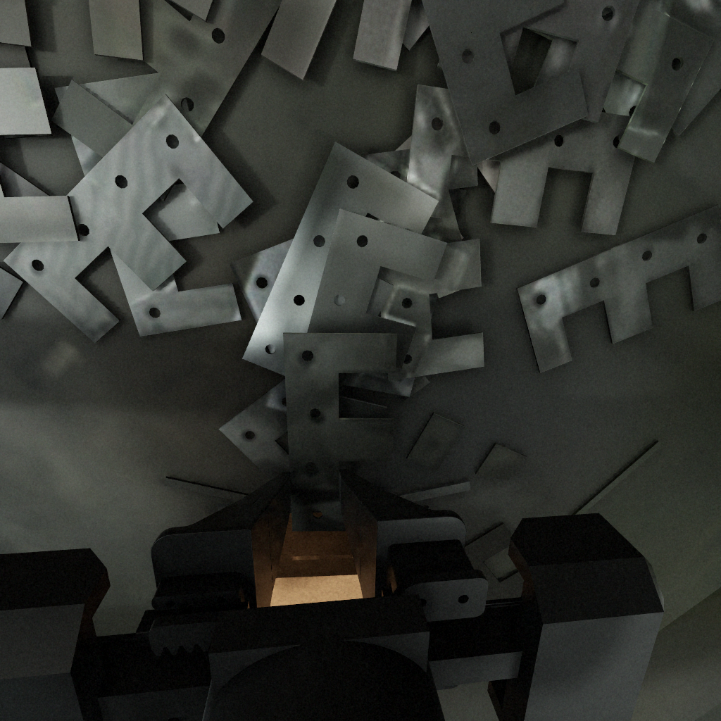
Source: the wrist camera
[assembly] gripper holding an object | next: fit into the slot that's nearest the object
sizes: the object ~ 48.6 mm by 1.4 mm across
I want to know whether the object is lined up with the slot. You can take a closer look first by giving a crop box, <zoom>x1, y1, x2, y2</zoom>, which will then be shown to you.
<zoom>130, 260, 520, 650</zoom>
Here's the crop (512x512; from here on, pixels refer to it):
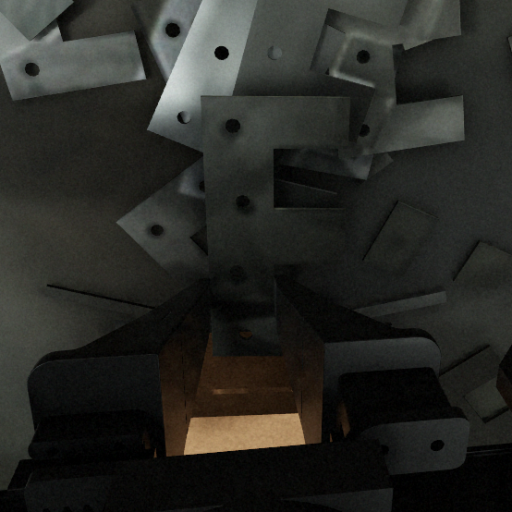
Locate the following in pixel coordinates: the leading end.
[276, 354]
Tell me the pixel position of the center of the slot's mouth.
[277, 389]
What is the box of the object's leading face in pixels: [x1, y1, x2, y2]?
[212, 353, 339, 356]
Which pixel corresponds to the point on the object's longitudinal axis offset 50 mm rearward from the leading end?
[276, 238]
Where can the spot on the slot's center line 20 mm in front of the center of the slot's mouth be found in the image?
[277, 346]
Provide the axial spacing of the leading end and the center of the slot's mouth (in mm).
11.5 mm
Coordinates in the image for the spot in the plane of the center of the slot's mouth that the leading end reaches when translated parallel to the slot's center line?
[276, 378]
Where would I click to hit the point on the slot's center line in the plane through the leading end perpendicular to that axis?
[277, 365]
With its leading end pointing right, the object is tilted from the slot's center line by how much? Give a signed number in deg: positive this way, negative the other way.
1
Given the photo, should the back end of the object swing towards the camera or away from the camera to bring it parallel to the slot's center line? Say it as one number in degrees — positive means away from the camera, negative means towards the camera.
-1
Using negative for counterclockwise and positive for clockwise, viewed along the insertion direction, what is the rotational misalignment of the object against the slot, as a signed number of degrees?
+3°
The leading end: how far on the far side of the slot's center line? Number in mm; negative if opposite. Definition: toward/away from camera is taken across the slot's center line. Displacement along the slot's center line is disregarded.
5.5
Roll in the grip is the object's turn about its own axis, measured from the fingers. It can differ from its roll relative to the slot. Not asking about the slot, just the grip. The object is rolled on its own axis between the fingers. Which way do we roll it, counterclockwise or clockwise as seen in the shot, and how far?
Counterclockwise, 6°
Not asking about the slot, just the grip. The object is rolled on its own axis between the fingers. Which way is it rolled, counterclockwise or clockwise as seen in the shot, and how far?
Clockwise, 6°
